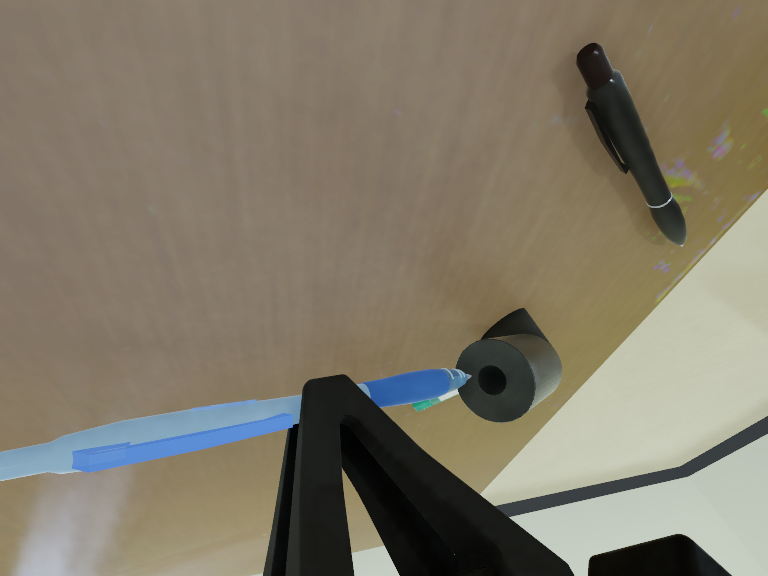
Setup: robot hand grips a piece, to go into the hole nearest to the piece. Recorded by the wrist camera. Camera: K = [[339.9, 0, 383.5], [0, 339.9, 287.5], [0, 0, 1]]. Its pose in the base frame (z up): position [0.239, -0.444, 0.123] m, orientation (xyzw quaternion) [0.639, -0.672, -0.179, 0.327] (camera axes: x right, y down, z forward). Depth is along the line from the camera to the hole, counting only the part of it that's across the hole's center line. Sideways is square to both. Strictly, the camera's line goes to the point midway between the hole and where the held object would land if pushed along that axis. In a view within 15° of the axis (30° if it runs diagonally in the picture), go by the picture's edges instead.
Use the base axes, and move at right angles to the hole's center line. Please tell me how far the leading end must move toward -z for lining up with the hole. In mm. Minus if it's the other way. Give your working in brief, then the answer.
Move toward the bottom of the picture ≈ 4.7 mm, along [-0.43, -0.15, 0.89]
Move further from the camera ≈ -4.2 mm, along [-0.72, 0.66, -0.23]
z: 4.7 × 0.89 + -4.2 × -0.23 = 5.1 mm
So: -5.1
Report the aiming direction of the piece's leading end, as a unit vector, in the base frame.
[-0.39, -0.89, -0.24]
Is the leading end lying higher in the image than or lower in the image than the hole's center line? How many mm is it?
Higher, 4.7 mm
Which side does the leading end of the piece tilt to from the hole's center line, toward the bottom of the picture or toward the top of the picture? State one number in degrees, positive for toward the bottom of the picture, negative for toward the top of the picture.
+5
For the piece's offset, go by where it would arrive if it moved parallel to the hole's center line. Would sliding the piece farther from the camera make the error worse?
Yes
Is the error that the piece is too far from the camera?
Yes
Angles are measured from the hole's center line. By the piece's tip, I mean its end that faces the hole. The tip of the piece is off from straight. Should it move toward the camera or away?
away
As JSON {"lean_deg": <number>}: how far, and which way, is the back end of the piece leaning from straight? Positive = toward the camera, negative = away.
{"lean_deg": -15}
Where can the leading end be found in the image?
x=470, y=375
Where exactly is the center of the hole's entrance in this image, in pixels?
x=491, y=380
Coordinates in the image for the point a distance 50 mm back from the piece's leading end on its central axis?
x=377, y=393
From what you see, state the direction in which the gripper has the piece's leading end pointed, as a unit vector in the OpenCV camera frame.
[0.81, 0.03, 0.59]
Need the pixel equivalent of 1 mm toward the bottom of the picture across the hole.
2.4
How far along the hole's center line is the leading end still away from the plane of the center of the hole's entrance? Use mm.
9.3 mm
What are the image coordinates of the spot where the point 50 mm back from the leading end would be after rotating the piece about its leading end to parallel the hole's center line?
x=406, y=397
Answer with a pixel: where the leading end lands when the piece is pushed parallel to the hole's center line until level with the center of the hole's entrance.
x=479, y=373
